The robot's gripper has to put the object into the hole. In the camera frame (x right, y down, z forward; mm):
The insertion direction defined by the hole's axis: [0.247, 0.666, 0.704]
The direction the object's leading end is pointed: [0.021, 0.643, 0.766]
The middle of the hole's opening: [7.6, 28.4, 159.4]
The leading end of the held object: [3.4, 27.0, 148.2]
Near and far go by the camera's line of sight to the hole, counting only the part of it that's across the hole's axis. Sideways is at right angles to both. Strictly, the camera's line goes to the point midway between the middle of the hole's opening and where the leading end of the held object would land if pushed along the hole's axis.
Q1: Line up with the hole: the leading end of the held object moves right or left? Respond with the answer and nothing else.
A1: right
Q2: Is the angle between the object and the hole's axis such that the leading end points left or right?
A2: left
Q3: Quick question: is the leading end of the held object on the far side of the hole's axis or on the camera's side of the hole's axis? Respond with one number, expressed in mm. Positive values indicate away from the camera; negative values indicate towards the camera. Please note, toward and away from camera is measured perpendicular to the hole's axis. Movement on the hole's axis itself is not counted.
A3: -5.8
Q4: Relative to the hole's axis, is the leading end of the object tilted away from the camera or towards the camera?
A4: away
